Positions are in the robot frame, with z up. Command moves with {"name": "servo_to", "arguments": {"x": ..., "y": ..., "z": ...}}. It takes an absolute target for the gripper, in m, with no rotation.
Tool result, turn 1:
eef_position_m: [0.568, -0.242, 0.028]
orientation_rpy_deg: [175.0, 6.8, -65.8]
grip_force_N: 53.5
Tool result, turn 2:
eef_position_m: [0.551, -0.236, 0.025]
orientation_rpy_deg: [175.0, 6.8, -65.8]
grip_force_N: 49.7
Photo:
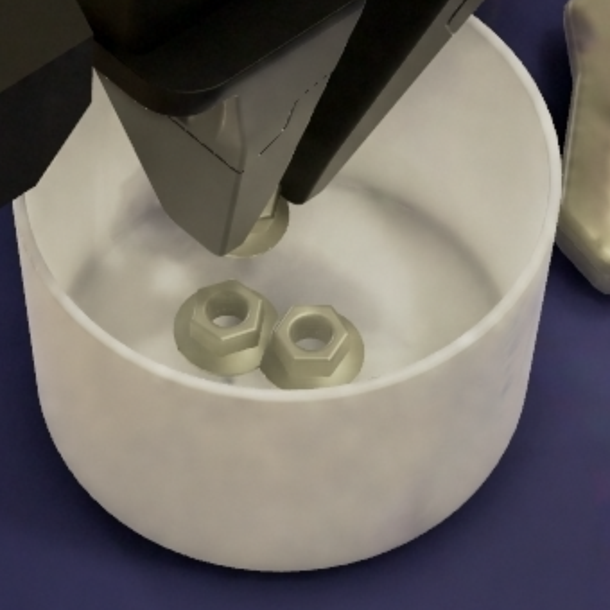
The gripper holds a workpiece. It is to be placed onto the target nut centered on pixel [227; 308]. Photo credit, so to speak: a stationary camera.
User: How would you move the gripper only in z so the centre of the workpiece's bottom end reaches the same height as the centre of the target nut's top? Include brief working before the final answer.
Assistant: Now at [0.551, -0.236, 0.025]
Move by [0.000, 0.000, -0.015]
x: 0.551 + 0.000 = 0.551
y: -0.236 + 0.000 = -0.236
z: 0.025 - 0.015 = 0.010
=> {"name": "servo_to", "arguments": {"x": 0.551, "y": -0.236, "z": 0.010}}
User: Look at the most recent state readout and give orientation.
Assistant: [175.0, 6.8, -65.8]
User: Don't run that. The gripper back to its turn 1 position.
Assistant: {"name": "servo_to", "arguments": {"x": 0.568, "y": -0.242, "z": 0.028}}
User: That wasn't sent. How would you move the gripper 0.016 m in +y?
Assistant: {"name": "servo_to", "arguments": {"x": 0.551, "y": -0.220, "z": 0.025}}
